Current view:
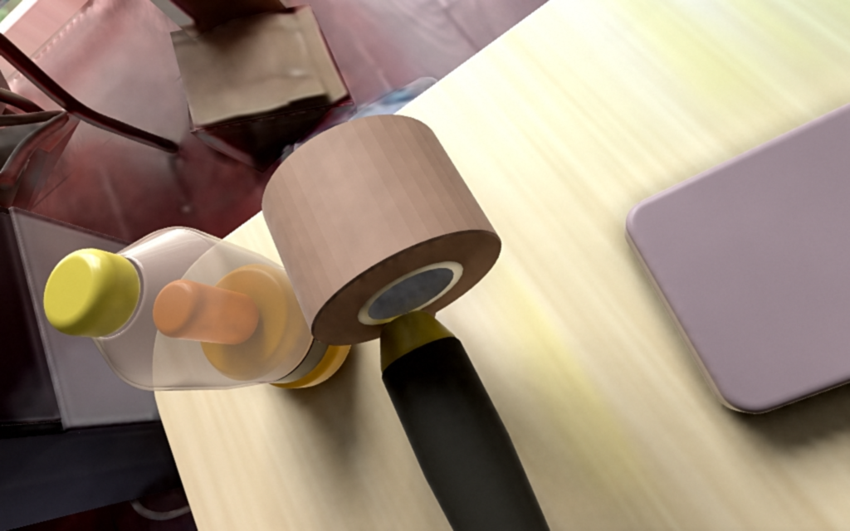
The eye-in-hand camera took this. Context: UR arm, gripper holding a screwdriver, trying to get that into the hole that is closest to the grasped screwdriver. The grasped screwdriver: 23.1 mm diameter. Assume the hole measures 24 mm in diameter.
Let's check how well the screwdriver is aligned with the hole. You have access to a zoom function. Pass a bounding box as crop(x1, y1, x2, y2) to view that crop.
crop(230, 161, 600, 531)
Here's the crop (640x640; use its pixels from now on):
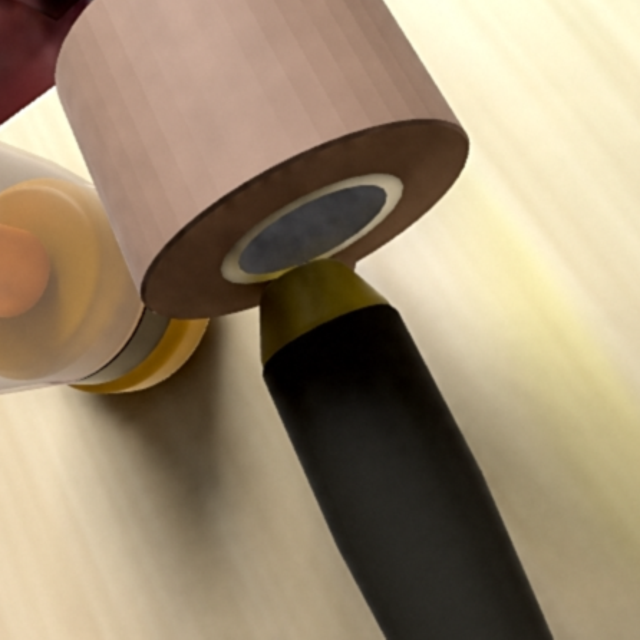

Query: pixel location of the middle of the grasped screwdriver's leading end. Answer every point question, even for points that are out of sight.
(296, 272)

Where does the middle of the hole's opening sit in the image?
(314, 231)

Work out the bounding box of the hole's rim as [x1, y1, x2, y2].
[238, 185, 387, 274]

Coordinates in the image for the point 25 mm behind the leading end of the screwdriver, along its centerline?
(366, 417)

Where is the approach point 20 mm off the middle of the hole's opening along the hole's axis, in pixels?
(377, 353)

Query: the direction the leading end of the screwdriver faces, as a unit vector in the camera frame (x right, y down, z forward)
[-0.43, -0.82, 0.36]

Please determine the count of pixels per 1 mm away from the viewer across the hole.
2.2

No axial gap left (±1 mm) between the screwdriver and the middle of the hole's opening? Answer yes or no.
yes

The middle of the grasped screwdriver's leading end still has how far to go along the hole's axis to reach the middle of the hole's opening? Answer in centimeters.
0.1 cm

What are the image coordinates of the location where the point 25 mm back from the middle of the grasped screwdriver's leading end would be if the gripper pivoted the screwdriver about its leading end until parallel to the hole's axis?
(368, 416)

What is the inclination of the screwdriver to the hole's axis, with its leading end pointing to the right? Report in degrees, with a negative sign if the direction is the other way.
1

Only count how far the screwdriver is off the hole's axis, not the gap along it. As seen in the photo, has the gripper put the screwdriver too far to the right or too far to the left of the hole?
It has put it too far to the left.

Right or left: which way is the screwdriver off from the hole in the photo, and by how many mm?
Left, 5 mm

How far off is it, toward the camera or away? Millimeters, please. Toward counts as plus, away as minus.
-12 mm

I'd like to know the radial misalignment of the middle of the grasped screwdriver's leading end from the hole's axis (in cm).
1.3
